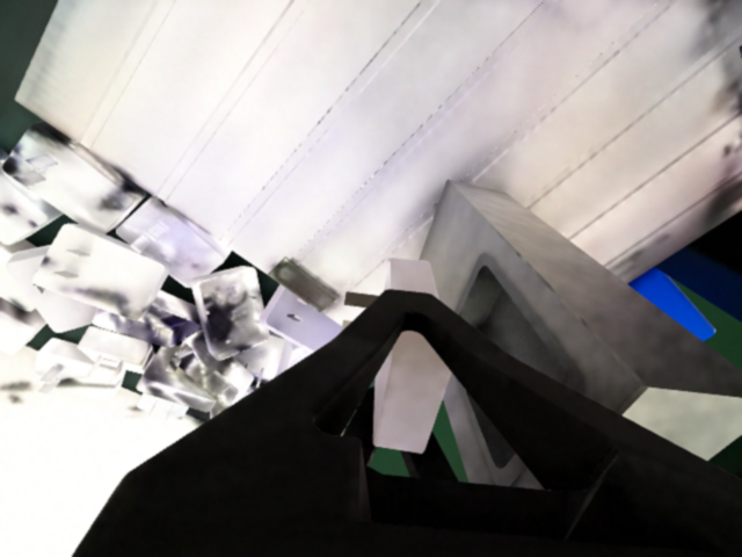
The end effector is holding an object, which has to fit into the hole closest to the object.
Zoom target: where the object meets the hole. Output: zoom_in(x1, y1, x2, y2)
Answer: zoom_in(280, 147, 690, 557)
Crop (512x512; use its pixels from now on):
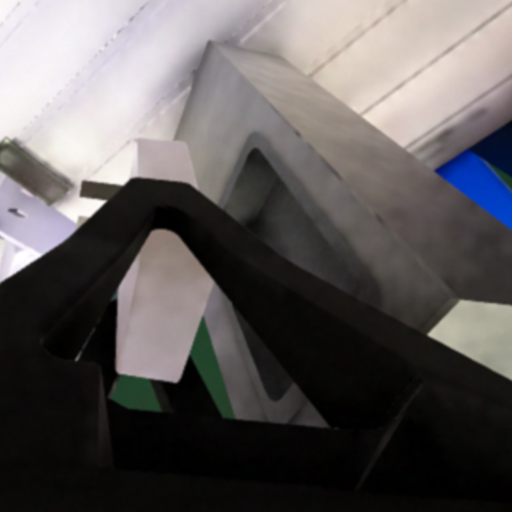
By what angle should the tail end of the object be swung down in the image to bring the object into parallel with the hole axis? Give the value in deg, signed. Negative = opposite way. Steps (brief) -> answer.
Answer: Leading end at [182, 247]
10 mm back along its center line: [144, 243]
If it were straight, that would be at [145, 243]
The difference has a component of 0.0 px up in the image
At about 3.93 px/mm, that's 0.0 / 3.93 = 0.0 mm
Its tail end leans asin(0.0 / 10) = 0° that way
Answer: 0
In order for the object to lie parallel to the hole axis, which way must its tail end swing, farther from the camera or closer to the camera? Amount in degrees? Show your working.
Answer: Leading end at [182, 247]
10 mm back along its center line: [144, 243]
If it were straight, that would be at [145, 243]
The difference has a component of 1.7 px farther from the camera
At about 1.11 px/mm, that's 1.7 / 1.11 = 1.5 mm
Its tail end leans asin(1.5 / 10) = 9° that way, so its leading end points closer to the camera
Answer: closer, 9°
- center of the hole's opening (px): [262, 259]
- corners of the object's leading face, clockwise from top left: [186, 137], [219, 269], [177, 390], [162, 236]
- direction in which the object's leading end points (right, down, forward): [0.99, 0.13, 0.03]
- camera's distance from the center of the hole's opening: 12.4 cm
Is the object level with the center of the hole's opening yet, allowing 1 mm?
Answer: no
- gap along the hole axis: 23.0 mm
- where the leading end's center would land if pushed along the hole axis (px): [262, 257]
